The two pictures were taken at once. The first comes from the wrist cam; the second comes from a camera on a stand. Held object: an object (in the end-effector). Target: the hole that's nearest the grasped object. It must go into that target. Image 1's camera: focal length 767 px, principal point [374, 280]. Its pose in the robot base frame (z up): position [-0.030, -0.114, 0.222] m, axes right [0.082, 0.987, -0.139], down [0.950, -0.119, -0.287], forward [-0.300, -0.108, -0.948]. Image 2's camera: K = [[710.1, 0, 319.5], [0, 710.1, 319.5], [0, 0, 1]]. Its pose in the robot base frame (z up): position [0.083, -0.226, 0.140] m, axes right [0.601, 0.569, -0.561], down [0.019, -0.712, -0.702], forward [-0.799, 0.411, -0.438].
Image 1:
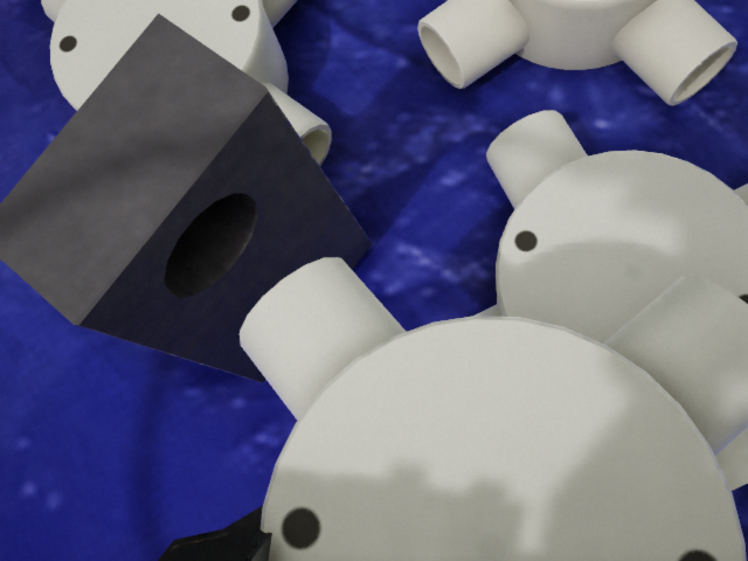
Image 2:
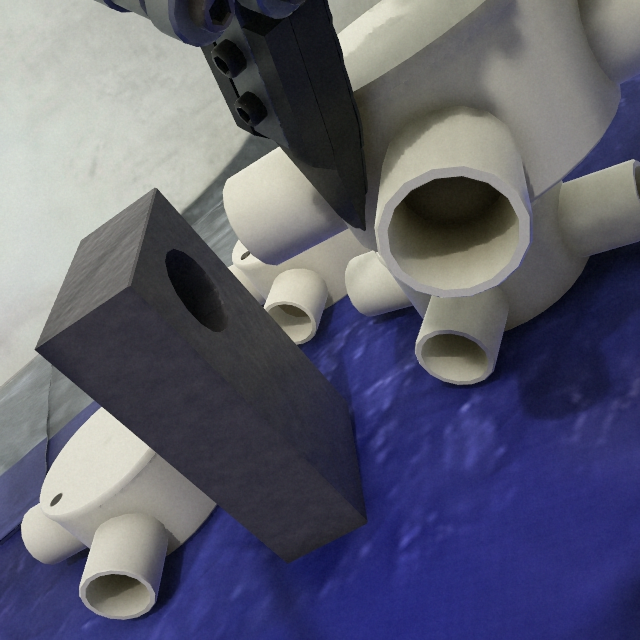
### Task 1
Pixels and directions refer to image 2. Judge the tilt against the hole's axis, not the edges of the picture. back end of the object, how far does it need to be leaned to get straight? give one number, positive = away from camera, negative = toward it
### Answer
+11°
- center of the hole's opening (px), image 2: [197, 290]
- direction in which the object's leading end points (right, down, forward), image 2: [-0.82, 0.39, 0.43]
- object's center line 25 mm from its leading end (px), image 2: [336, 174]
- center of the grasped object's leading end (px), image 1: [292, 302]
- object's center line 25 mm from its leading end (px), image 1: [377, 405]
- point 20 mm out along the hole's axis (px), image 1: [285, 303]
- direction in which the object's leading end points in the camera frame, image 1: [-0.63, -0.72, 0.31]
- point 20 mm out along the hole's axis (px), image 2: [259, 250]
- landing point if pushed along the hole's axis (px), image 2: [181, 270]
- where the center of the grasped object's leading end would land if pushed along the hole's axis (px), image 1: [203, 231]
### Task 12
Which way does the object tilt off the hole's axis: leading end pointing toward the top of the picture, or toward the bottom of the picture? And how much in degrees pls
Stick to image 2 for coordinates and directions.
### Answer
4° up
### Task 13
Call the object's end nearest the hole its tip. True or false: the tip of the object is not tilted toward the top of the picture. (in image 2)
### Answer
False
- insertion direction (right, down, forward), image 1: [-0.77, -0.57, 0.29]
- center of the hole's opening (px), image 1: [213, 246]
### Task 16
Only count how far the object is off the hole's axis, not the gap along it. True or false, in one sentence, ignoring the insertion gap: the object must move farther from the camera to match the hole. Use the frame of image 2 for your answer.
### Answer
True, it must move farther from the camera.
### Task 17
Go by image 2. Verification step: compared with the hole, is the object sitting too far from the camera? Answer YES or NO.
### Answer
NO
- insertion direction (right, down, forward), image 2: [-0.83, 0.50, 0.26]
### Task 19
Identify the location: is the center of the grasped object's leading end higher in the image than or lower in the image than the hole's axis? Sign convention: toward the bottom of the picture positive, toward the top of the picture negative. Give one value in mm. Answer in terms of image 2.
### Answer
-7
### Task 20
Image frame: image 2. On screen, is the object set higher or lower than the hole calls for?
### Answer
higher
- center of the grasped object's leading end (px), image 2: [254, 221]
